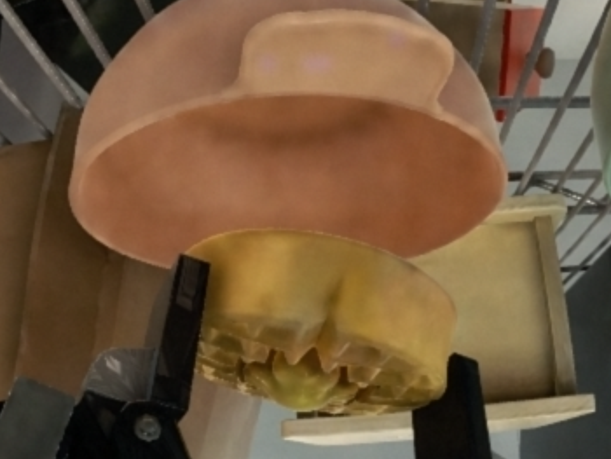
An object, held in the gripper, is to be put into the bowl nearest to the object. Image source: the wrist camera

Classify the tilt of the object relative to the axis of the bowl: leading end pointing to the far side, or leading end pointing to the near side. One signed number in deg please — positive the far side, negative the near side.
9
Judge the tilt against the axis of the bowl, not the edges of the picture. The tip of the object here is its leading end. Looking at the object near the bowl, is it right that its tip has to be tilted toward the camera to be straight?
Yes
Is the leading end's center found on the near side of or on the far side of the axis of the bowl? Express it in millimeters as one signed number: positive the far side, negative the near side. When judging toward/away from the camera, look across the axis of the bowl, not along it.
0.8
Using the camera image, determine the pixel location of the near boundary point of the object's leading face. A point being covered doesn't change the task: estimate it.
[322, 226]
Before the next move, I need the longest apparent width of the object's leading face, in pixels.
276 px
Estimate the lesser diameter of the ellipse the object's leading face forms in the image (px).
114 px
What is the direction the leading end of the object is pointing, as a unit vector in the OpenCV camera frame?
[0.18, -0.90, 0.40]
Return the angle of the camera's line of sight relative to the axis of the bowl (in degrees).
67°
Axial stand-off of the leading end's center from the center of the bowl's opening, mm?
23.6 mm
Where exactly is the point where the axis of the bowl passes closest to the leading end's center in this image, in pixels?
[293, 296]
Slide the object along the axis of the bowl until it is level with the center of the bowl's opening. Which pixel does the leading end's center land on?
[312, 213]
